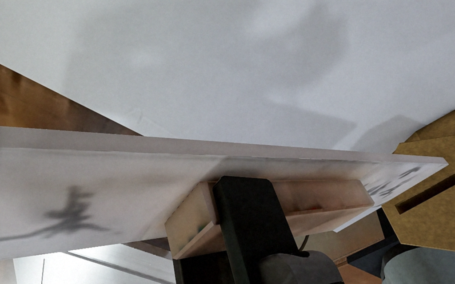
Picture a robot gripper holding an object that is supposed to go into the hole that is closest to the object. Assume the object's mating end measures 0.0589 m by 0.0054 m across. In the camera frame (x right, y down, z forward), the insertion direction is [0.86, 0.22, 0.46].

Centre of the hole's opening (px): (431,190)
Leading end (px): (408,184)
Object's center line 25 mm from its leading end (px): (392,185)
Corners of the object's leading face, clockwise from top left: (374,200), (443,157), (449,164), (378,207)
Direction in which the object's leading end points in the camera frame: [0.80, 0.06, 0.60]
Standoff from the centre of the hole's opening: 33.2 mm
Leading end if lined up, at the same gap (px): (405,184)
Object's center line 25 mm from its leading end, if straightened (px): (387,178)
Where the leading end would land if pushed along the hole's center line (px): (433,191)

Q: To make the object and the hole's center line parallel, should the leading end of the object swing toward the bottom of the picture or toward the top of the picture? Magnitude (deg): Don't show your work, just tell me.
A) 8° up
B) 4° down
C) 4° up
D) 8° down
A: D

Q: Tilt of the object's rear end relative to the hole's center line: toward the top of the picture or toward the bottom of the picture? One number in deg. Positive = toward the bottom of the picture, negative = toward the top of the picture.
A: 8

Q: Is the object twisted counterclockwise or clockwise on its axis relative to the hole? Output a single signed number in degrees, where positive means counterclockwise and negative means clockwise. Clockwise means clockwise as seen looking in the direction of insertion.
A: 1

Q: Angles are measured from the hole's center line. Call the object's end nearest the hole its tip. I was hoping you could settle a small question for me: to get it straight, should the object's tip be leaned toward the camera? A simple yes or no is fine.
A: Yes

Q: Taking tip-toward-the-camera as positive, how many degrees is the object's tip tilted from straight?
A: -10 degrees

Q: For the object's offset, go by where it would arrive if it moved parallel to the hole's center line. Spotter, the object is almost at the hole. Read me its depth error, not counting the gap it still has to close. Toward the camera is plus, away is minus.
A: +2.0 mm

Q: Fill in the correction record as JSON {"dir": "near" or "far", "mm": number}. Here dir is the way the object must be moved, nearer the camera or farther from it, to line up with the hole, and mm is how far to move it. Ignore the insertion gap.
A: {"dir": "far", "mm": 2.0}
